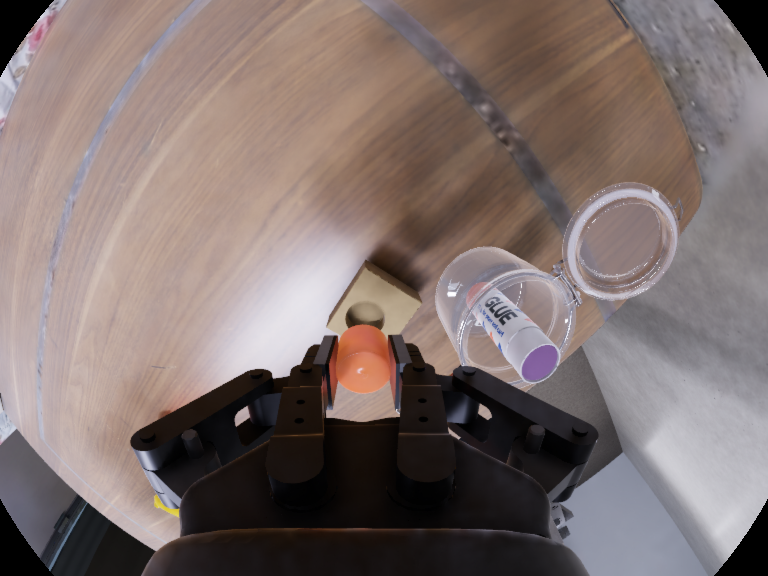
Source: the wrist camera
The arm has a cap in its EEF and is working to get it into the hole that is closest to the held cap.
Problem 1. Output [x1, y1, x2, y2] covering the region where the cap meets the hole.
[290, 240, 430, 380]
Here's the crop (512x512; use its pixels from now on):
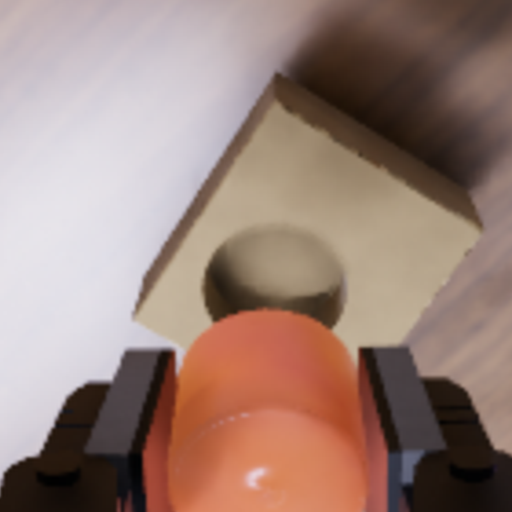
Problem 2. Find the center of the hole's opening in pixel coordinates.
[274, 290]
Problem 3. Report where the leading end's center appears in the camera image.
[268, 389]
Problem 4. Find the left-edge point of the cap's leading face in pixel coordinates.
[177, 386]
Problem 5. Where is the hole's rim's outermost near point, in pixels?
[276, 223]
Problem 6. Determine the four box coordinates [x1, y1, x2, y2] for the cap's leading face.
[177, 309, 359, 462]
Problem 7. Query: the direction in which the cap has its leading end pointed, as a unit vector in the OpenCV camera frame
[-0.06, -0.35, 0.93]
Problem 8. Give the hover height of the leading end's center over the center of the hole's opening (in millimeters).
51 mm
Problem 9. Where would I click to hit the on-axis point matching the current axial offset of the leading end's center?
[271, 434]
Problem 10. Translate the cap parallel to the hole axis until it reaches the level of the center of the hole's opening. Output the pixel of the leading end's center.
[272, 252]
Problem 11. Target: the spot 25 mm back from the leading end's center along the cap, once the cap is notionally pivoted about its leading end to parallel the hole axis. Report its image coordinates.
[265, 486]
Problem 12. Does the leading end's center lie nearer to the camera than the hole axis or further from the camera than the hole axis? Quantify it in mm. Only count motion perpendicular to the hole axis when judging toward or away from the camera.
nearer, 8 mm
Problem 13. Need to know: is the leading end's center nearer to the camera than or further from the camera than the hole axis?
nearer
